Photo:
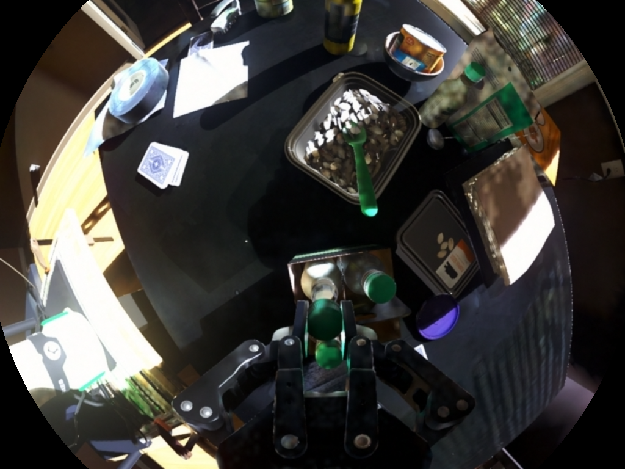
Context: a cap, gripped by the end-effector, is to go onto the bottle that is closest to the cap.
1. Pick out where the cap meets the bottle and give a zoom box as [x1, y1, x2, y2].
[260, 270, 360, 370]
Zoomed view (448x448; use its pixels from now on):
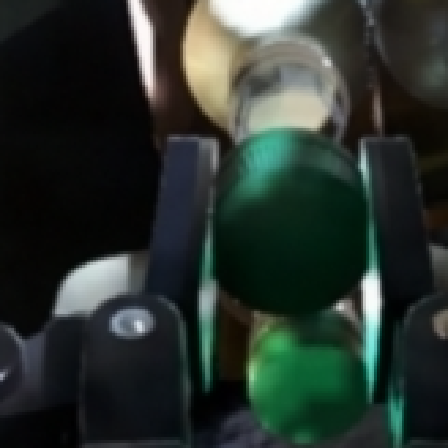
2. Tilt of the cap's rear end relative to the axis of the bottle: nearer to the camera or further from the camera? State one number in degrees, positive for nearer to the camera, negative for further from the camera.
-2.3
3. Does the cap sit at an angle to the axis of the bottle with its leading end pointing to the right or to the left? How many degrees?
1.8 degrees right
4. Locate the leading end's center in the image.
(288, 198)
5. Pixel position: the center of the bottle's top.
(291, 134)
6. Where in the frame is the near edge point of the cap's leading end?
(279, 126)
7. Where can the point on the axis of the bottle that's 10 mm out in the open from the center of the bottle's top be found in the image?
(293, 151)
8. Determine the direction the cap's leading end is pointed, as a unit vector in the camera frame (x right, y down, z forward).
[0.04, -0.06, 1.00]
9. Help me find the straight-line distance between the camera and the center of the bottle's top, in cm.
18.9 cm
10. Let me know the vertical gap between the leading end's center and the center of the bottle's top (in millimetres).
28.8
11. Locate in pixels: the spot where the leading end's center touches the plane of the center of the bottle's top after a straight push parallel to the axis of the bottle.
(282, 142)
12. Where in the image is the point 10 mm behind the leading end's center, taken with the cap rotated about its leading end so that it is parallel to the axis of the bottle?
(290, 222)
